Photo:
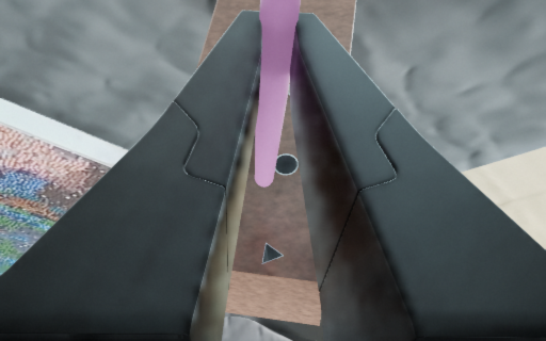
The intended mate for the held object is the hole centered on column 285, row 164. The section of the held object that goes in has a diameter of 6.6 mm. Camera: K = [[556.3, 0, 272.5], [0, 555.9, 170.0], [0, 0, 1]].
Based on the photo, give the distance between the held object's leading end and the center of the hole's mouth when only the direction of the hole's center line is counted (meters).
0.013
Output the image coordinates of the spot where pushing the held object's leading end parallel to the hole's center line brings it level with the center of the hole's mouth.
(266, 201)
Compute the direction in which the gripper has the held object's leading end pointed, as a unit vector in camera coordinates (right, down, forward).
[-0.06, 0.49, 0.87]
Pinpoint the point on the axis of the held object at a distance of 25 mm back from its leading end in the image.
(268, 131)
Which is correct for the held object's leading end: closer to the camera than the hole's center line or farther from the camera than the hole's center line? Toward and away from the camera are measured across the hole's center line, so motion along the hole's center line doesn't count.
Closer
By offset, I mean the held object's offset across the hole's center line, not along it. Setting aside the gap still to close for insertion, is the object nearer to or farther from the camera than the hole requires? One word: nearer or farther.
nearer
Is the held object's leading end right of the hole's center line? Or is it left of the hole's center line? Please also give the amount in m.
0.007 m left
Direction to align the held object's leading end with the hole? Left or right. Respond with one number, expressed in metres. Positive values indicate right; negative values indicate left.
+0.007
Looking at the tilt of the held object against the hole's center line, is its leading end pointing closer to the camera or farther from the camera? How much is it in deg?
2.4° farther
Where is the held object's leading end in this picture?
(263, 179)
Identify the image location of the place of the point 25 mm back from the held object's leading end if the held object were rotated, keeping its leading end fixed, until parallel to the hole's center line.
(258, 128)
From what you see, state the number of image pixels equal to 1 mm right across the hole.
3.1
